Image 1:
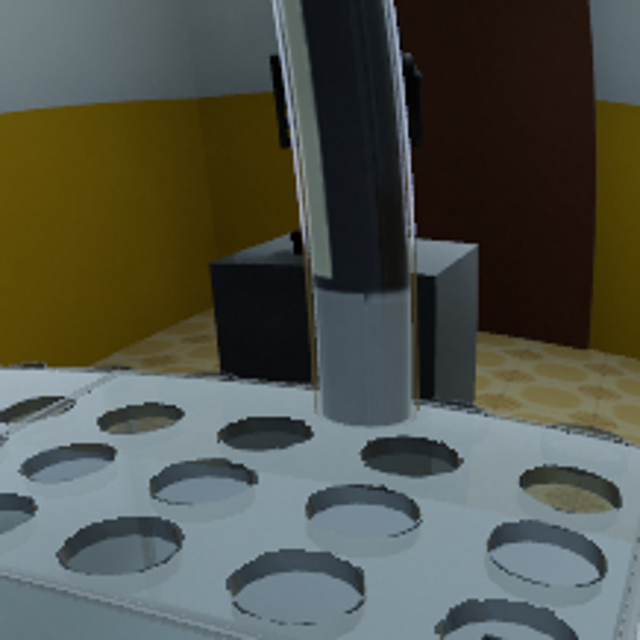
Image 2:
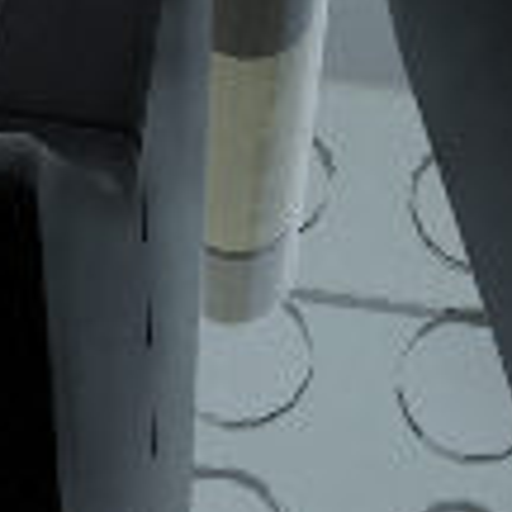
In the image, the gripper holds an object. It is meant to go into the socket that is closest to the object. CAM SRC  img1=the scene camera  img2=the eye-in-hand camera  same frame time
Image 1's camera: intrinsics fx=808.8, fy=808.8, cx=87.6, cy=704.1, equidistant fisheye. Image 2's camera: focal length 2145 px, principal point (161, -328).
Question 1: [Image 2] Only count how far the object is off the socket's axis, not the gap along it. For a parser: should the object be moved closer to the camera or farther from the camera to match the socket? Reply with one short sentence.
It should be moved closer to the camera.
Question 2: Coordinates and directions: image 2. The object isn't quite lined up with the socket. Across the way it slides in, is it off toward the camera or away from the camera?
away
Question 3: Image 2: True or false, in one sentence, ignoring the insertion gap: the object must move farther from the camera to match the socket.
False, it must not move farther from the camera.
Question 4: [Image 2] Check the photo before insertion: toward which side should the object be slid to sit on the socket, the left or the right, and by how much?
The right, 0.7 mm
